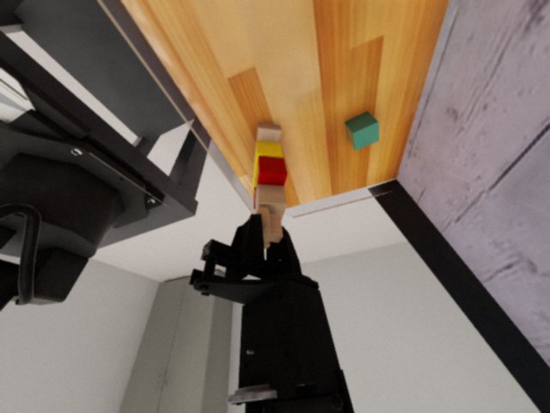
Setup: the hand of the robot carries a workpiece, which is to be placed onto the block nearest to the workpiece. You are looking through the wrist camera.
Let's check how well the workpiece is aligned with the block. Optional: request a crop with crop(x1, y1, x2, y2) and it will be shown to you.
crop(220, 170, 320, 270)
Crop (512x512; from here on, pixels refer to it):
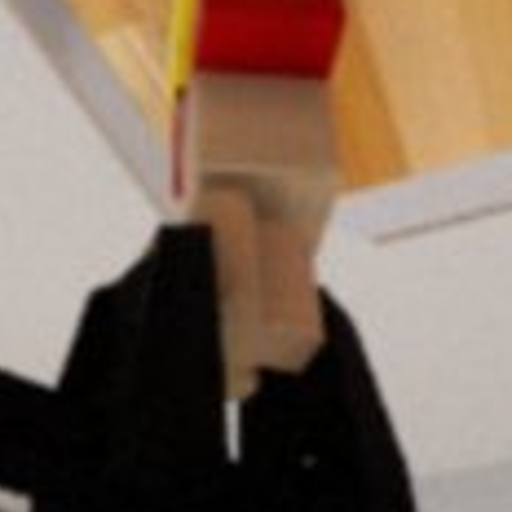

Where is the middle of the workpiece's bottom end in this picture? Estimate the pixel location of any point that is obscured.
(223, 246)

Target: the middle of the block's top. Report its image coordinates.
(261, 219)

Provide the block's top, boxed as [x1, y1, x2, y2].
[183, 170, 346, 262]

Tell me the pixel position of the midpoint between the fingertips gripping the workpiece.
(224, 290)

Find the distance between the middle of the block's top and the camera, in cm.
18.5 cm

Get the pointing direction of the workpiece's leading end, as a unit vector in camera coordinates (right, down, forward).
[-0.07, -0.69, 0.72]

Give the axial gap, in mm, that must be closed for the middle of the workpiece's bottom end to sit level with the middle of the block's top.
8 mm

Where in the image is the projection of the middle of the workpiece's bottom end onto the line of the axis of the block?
(264, 251)

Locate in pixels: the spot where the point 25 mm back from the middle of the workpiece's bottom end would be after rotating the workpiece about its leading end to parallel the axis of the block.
(230, 359)

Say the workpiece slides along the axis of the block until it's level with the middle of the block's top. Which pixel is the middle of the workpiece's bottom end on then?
(221, 214)

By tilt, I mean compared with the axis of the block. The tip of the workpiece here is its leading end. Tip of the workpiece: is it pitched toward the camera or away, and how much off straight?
Away, 6°

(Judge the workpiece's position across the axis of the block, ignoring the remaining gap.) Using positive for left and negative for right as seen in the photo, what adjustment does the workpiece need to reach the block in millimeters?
-8 mm

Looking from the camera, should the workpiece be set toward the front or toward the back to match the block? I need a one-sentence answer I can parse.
It should be set toward the back.

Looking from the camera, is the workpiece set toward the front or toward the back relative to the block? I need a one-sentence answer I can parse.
It is set toward the front.

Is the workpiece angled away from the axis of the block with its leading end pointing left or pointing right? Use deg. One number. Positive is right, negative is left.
1
